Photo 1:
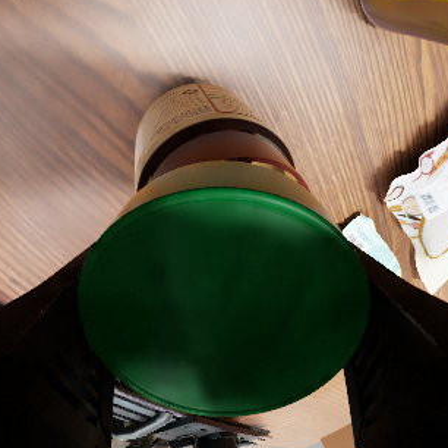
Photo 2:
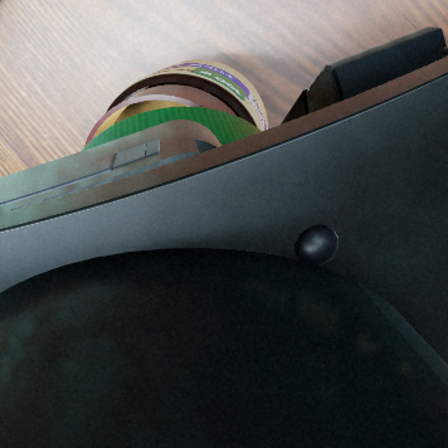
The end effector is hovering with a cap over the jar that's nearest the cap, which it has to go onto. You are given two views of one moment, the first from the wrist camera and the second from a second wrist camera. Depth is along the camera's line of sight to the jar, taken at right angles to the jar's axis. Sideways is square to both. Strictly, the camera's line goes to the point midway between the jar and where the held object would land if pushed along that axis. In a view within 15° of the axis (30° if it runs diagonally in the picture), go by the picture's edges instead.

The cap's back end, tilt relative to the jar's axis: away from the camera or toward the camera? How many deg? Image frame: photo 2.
Away, 1.2°

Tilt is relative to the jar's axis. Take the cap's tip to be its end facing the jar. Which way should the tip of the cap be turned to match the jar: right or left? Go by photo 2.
Right

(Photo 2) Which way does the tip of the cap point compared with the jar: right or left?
Left
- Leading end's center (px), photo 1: [224, 280]
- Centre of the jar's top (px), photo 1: [236, 234]
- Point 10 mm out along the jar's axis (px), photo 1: [244, 253]
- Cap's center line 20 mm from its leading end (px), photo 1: [223, 325]
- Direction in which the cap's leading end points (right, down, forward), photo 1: [-0.02, -0.18, 0.98]
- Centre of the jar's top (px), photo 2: [162, 180]
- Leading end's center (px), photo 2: [179, 213]
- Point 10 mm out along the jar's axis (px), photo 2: [154, 191]
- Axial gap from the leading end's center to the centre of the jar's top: 23 mm
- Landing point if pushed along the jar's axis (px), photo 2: [193, 185]
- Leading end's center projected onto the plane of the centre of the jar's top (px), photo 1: [207, 229]
